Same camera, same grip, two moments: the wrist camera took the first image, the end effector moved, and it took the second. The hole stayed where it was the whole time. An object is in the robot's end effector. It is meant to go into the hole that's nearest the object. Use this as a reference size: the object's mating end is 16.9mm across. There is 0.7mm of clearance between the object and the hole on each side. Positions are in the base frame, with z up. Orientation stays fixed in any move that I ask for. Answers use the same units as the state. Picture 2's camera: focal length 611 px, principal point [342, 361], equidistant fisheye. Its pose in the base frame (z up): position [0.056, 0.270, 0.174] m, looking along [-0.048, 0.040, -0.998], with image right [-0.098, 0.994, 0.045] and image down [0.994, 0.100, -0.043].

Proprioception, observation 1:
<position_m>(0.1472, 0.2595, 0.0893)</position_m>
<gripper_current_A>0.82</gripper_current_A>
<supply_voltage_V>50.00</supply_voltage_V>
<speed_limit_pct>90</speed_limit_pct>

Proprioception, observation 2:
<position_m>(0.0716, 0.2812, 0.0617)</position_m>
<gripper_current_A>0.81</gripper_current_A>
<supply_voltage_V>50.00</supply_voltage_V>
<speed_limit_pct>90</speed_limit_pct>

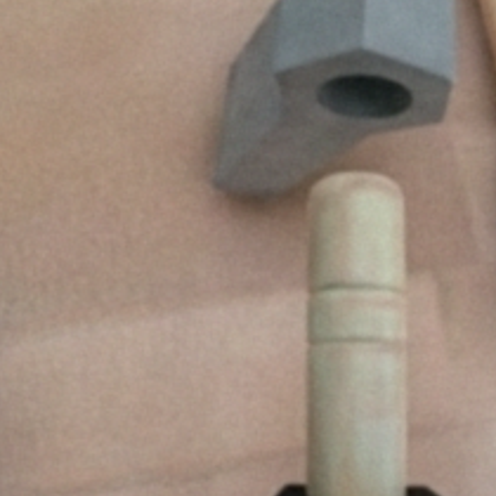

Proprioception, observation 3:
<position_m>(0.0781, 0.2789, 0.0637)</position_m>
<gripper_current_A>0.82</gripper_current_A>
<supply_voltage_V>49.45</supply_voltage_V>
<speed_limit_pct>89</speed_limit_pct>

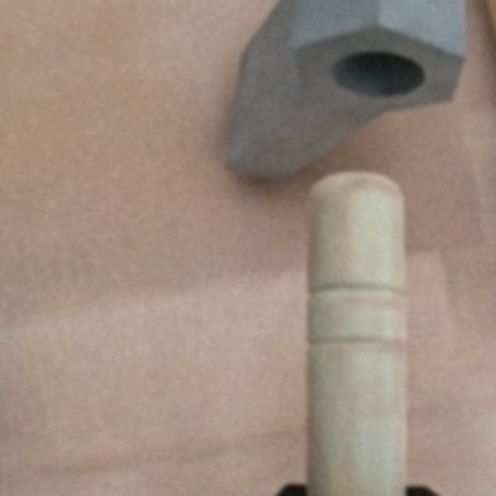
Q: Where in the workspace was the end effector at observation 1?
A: (0.1472, 0.2595, 0.0893)
